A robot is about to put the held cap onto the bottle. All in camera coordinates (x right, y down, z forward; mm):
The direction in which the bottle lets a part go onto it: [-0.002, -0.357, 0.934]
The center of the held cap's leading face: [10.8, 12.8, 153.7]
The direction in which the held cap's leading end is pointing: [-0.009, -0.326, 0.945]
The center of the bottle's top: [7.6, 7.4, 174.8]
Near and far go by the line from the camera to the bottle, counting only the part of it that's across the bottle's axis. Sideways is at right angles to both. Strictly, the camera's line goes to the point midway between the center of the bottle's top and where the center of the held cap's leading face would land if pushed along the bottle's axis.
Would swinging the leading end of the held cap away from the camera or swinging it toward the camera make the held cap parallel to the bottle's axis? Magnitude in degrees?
2° toward
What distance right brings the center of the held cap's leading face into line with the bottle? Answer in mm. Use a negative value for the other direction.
-3.5
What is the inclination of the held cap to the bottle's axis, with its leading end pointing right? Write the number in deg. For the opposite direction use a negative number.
-1
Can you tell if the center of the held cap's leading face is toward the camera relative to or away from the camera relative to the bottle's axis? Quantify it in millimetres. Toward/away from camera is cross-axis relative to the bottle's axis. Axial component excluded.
2.1 mm toward
